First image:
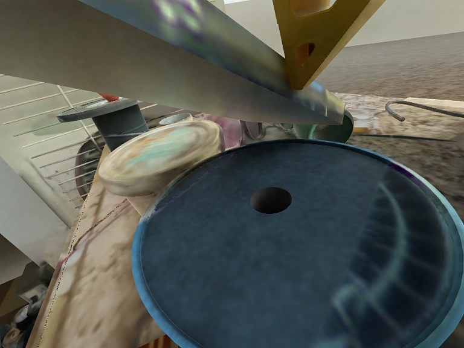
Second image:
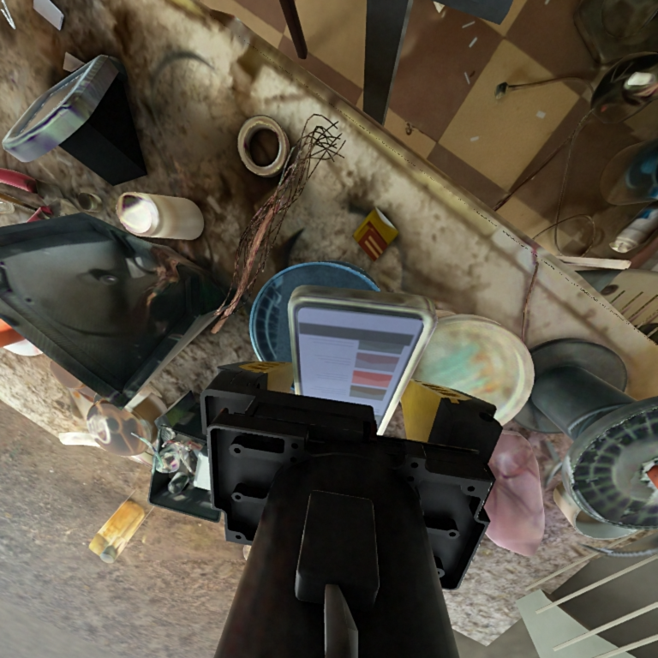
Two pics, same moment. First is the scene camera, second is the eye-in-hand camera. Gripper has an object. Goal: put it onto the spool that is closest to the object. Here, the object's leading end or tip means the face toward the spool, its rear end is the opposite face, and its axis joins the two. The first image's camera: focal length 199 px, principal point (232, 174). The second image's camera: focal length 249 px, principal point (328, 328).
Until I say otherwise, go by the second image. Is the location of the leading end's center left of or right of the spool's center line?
Right
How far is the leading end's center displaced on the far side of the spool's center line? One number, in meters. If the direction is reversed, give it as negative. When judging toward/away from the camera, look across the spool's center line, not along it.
0.0120
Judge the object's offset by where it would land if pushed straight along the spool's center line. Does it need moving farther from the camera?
No.
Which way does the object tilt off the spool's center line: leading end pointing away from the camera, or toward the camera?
Toward
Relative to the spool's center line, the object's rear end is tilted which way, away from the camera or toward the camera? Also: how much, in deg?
Away, 26°
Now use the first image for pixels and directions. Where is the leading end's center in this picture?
(226, 107)
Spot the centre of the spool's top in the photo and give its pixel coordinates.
(269, 198)
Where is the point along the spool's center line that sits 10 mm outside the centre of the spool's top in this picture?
(267, 182)
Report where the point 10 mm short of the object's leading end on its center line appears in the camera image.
(228, 86)
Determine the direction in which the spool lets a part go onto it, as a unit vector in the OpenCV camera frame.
[0.20, 0.83, 0.52]
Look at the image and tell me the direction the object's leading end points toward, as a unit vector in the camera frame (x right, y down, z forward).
[-0.08, 0.98, 0.19]
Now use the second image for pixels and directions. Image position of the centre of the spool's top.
(320, 335)
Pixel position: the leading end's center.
(347, 376)
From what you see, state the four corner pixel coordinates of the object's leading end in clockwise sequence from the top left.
(285, 280), (439, 297), (379, 427), (301, 415)
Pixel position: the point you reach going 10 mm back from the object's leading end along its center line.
(345, 388)
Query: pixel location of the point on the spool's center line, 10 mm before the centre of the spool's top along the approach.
(318, 339)
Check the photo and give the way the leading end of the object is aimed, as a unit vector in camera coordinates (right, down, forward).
[0.14, -0.72, 0.68]
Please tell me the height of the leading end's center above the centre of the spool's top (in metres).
0.0404 m
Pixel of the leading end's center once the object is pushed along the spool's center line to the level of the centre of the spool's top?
(348, 353)
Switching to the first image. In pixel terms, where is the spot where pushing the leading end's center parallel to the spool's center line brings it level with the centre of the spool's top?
(240, 172)
